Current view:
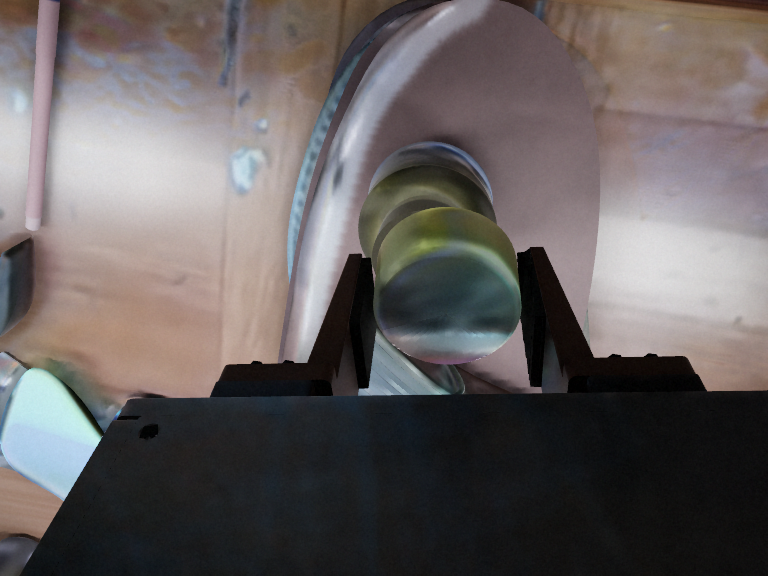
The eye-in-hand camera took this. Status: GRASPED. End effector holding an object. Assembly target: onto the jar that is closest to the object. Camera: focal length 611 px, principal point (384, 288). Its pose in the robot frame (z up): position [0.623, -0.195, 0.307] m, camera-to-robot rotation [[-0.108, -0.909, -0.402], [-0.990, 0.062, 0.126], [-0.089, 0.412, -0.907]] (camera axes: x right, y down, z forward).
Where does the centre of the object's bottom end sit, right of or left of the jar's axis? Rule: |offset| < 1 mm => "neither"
Right
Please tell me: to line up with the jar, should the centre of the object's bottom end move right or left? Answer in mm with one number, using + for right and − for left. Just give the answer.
-8
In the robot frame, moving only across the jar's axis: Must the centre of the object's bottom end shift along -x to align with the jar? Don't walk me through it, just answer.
Yes
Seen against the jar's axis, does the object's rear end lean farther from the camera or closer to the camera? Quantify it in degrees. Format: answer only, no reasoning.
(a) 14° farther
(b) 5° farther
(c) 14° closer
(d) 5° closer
a
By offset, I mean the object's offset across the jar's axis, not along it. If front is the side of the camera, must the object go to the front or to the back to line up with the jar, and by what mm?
To the back, 3 mm.
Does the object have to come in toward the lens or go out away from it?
out
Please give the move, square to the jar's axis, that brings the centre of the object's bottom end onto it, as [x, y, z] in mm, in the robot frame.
[-2.5, 8.0, 0.0]
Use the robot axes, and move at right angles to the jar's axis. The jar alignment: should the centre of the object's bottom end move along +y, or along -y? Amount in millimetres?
+y, 8 mm
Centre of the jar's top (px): (424, 260)
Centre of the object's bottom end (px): (446, 269)
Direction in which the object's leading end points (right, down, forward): [0.07, -0.62, 0.78]
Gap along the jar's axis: 16 mm
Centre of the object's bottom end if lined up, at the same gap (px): (423, 277)
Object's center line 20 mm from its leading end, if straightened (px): (446, 294)
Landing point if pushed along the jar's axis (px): (446, 252)
